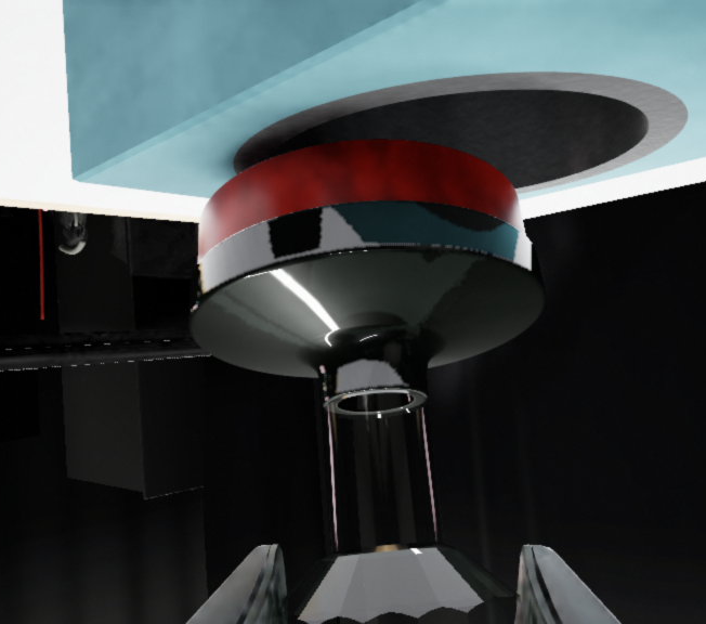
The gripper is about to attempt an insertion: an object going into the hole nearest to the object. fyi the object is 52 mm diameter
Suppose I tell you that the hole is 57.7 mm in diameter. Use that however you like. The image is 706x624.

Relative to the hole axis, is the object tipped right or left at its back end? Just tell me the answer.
right

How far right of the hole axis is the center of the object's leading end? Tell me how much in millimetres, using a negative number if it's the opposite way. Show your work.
Leading end at (361, 232), hole at (453, 159)
Gap along the axis ≈ 10.3 mm
Pushed straight in, it lands at (356, 167)
Its miss has a component of 97.6 px left
Scale that way ≈ 6.35 px/mm
Offset = 97.6 / 6.35 = 15.4 mm
So: -15.4

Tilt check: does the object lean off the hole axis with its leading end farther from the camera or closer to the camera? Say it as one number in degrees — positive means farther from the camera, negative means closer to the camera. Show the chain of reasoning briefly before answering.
If it were straight, the object would be seen about 80° from end-on
It's seen about 62° from end-on
Its back end leans 80 - 62 = 18° closer to the camera, so its leading end points farther from the camera
So: 18

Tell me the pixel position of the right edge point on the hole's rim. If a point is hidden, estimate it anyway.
(639, 142)

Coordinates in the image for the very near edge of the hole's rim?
(465, 92)

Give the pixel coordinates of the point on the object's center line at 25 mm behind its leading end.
(374, 386)

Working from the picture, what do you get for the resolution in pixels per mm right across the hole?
6.4

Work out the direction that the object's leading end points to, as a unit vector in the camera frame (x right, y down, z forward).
[-0.09, -0.93, 0.36]

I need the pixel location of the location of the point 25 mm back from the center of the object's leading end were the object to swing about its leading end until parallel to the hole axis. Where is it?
(373, 391)

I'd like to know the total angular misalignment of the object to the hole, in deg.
18
